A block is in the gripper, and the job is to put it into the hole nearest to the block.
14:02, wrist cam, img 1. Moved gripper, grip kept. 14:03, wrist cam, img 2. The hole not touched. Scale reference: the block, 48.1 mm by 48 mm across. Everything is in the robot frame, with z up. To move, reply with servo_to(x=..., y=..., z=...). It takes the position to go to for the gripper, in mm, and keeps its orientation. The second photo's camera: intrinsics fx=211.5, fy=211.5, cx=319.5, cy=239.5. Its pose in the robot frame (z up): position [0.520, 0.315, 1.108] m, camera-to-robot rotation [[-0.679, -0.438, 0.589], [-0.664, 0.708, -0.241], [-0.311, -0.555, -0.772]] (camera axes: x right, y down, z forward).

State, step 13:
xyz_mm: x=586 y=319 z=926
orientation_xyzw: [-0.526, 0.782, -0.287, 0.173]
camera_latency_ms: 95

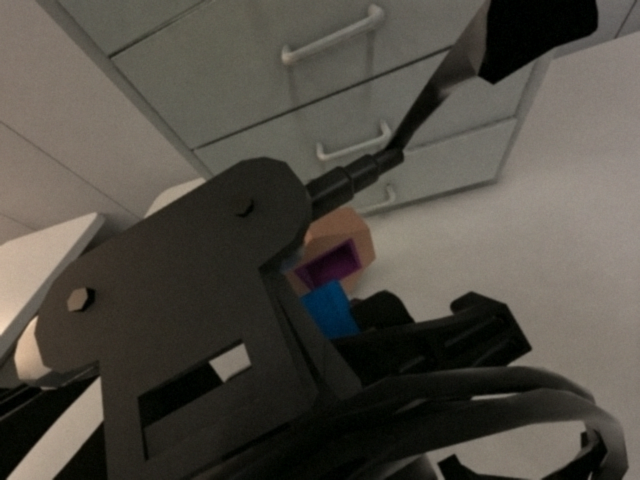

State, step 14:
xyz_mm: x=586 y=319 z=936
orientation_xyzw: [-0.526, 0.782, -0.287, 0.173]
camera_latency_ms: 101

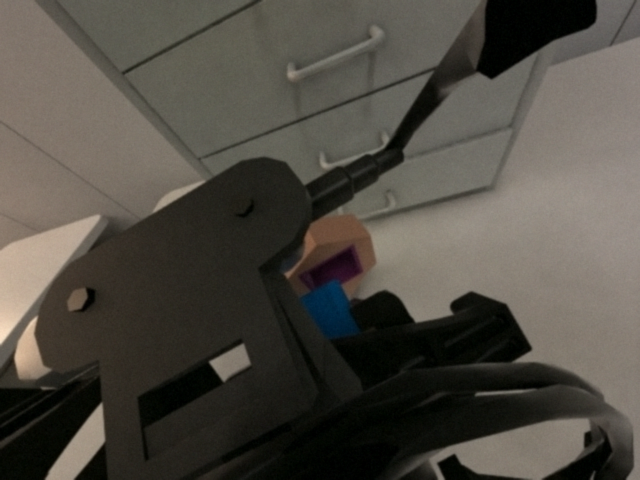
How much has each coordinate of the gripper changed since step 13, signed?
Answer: x=0 y=0 z=10
